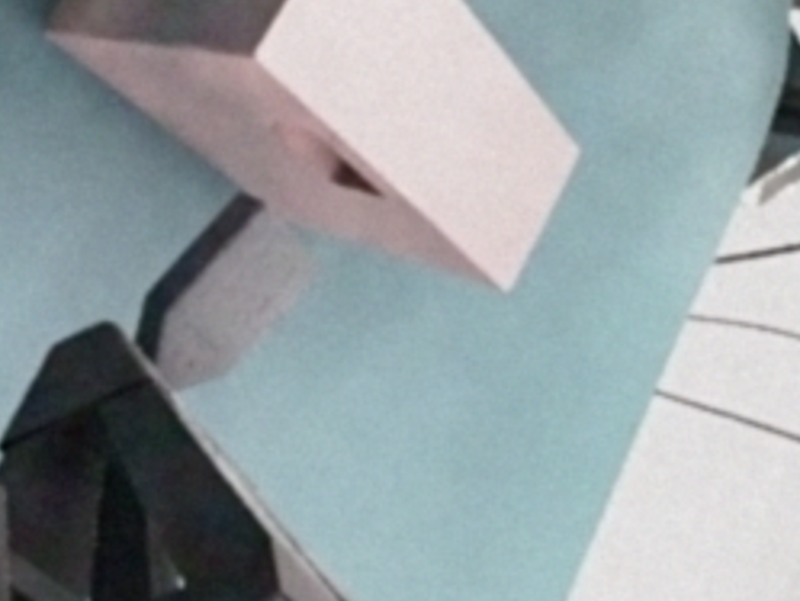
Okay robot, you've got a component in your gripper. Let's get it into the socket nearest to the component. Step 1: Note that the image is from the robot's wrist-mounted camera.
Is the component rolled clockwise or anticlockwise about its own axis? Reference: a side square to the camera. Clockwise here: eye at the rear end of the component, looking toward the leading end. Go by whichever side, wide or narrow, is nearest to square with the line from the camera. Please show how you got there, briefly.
Across its leading end, its midline runs from [251, 193] to [313, 263]
Square to the camera, that would run from [243, 192] to [323, 265]
So it's rolled about 31° clockwise
=> clockwise
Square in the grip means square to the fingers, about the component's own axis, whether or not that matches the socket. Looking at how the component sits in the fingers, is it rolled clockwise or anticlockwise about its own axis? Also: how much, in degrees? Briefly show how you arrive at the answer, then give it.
Across its leading end, its midline runs from [251, 193] to [313, 263]
Square in the fingers, that would run from [257, 195] to [307, 259]
So it's rolled about 11° anticlockwise
=> anticlockwise, 11°
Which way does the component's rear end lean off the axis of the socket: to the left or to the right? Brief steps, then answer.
Leading end at [283, 228]
20 mm back along its center line: [199, 321]
If it were straight, that would be at [222, 337]
The difference has a component of 28.1 px to the left
At about 6.33 px/mm, that's 28.1 / 6.33 = 4.4 mm
Its rear end leans asin(4.4 / 20) = 13° that way, so its leading end points to the right
=> left
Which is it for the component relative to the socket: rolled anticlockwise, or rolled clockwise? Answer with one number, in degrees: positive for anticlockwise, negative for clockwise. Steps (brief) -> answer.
Across its leading end, its midline runs from [251, 193] to [313, 263]
Matched to the socket, that would run from [255, 194] to [309, 261]
So it's rolled about 7° anticlockwise
=> 7
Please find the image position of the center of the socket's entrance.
[323, 158]
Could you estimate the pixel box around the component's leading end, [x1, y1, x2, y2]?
[238, 187, 327, 270]
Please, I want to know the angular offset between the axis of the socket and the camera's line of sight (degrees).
76°
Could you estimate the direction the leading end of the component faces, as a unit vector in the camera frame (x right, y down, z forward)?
[0.66, -0.74, 0.14]
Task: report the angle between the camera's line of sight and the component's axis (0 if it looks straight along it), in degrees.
80°
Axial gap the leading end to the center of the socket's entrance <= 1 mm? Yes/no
no
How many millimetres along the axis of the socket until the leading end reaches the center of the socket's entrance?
14.2 mm
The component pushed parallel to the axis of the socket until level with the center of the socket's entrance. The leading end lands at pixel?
[325, 154]
